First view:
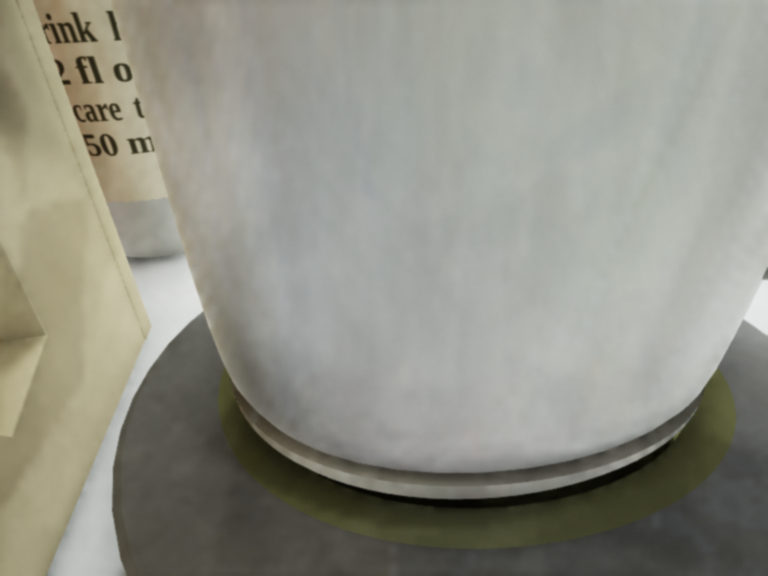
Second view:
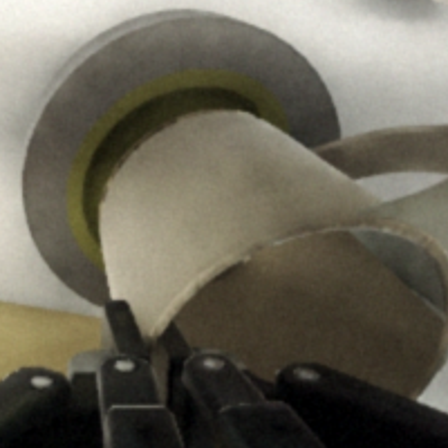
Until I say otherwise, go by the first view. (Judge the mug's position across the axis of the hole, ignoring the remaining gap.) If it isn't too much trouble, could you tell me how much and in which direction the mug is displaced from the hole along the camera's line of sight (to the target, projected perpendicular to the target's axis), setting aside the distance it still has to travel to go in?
6 mm toward the camera

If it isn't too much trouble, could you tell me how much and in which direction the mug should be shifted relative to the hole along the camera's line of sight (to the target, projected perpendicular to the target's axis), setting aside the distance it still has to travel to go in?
6 mm away from the camera

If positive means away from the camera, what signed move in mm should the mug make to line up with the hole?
+6 mm

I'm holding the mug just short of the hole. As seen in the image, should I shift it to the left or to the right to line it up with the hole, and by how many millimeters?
To the right, 1 mm

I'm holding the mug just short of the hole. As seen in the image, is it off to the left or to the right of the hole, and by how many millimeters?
To the left, 1 mm
